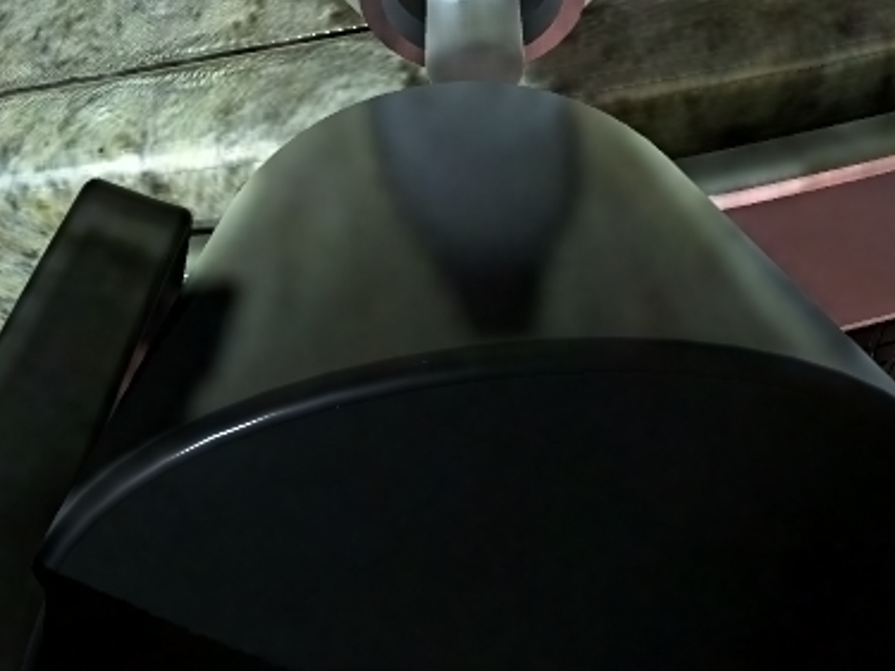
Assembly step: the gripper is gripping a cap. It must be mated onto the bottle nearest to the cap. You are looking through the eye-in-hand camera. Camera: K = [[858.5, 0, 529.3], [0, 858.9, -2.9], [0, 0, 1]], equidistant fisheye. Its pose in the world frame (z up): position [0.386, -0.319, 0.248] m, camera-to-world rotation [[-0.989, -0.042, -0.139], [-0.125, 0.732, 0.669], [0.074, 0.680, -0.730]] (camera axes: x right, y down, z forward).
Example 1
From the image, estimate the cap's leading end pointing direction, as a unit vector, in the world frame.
[0.00, 0.60, -0.80]
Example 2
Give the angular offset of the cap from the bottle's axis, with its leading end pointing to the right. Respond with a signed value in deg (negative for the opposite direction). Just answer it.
-3
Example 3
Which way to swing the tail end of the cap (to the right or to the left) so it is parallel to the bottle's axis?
left
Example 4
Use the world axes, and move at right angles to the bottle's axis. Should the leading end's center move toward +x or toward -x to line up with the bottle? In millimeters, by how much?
1.9 mm -x
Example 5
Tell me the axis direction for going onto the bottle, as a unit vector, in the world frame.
[0.00, 0.00, -1.00]
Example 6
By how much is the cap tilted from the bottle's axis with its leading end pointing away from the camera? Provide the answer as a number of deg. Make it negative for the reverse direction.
37
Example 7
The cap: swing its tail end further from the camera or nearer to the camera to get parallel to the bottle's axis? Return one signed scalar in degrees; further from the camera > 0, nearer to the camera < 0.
37
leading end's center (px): (469, 346)
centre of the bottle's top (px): (475, 76)
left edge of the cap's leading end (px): (200, 352)
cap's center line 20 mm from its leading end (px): (488, 472)
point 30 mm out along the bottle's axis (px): (486, 304)
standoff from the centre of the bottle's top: 34.6 mm
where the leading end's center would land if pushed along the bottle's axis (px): (460, 75)
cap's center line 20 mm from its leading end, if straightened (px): (479, 552)
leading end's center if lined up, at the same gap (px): (488, 347)
